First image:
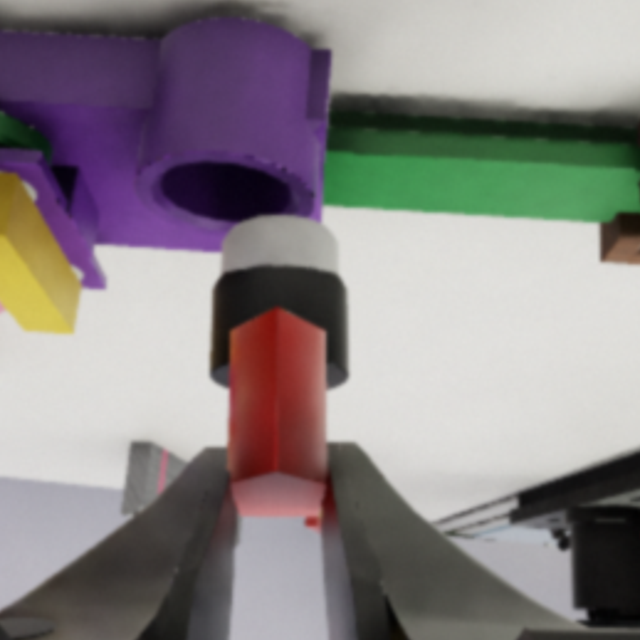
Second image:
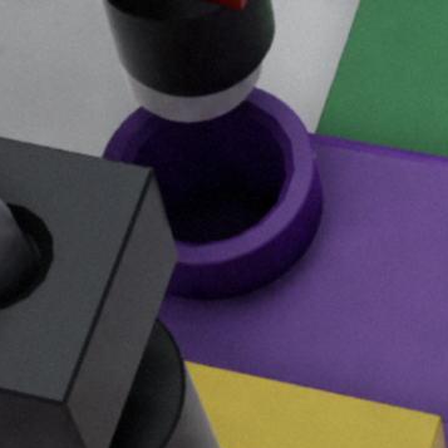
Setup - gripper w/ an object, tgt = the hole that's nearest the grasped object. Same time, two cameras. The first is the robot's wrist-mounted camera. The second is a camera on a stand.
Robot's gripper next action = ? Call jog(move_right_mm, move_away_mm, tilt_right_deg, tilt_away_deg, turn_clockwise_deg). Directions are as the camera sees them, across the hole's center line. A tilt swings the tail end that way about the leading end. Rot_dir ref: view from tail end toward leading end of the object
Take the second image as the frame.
jog(-3.0, -11.3, -3, -3, 0)
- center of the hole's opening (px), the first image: (225, 199)
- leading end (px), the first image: (280, 237)
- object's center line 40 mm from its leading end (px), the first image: (278, 458)
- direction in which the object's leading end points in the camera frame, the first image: [0.01, -0.95, 0.33]
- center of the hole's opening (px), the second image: (205, 169)
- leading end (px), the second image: (195, 74)
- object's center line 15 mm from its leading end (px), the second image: (180, 8)
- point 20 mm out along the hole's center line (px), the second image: (180, 94)
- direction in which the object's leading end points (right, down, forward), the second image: [0.07, 0.54, 0.84]
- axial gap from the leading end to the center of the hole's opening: 9 mm
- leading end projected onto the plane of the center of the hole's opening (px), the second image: (205, 107)
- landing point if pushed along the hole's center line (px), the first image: (284, 194)
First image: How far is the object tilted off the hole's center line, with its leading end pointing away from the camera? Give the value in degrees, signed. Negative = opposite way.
0
